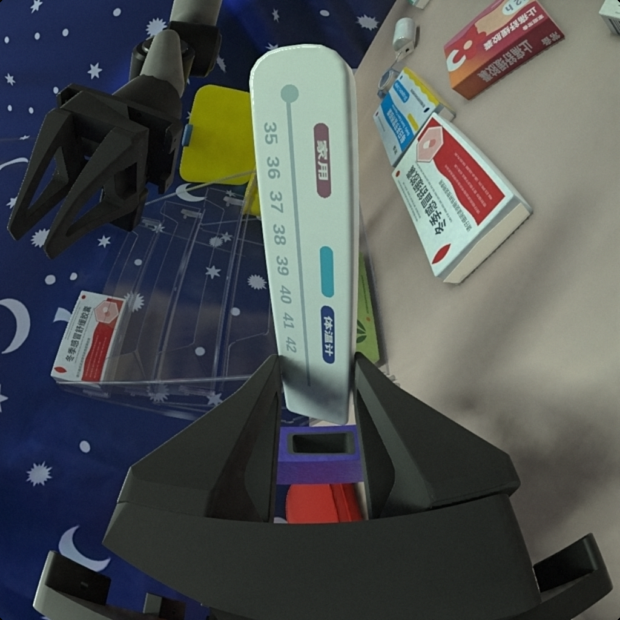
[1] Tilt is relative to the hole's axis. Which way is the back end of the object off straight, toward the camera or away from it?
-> Away from the camera, by 15°.
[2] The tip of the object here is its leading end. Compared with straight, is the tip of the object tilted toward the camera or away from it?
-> The tip is tilted 15° toward the camera.
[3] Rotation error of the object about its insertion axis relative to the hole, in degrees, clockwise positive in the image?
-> +19
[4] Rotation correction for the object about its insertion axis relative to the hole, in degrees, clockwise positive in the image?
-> -19
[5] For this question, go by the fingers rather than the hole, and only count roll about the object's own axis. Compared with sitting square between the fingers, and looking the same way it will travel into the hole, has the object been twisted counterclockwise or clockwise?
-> clockwise
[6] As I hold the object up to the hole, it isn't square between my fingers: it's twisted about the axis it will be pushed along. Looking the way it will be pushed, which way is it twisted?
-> Clockwise
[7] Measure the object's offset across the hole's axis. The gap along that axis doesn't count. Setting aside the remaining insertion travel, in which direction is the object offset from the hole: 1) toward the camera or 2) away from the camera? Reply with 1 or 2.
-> 2
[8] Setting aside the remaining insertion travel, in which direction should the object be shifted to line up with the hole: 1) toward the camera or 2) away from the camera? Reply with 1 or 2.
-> 1
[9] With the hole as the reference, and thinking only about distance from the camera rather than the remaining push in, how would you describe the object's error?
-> Further from the camera than the target
